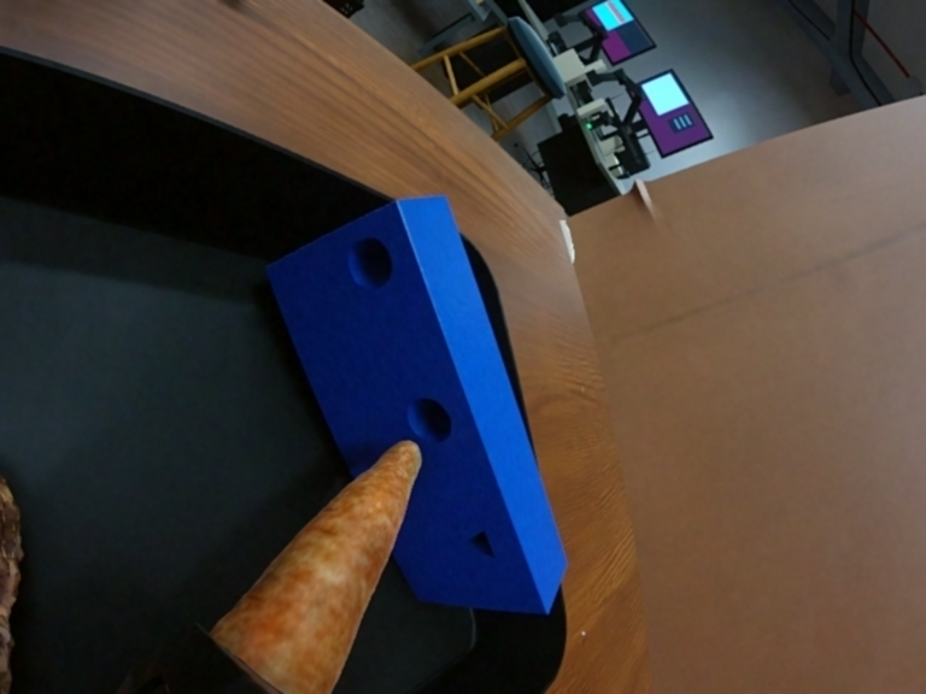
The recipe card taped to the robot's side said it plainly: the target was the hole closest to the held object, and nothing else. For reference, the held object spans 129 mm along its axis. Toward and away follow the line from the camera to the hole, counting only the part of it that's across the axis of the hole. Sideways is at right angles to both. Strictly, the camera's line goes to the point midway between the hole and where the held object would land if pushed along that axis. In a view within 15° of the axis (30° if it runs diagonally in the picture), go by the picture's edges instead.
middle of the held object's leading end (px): [412, 445]
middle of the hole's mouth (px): [428, 420]
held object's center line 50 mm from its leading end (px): [319, 593]
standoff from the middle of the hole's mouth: 4 mm
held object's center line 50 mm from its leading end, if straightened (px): [287, 567]
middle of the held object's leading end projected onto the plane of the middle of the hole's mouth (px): [420, 437]
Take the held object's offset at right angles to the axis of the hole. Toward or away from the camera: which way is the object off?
Away from the camera
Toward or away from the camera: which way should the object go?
Toward the camera
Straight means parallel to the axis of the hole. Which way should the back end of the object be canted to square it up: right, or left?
It should be canted left.
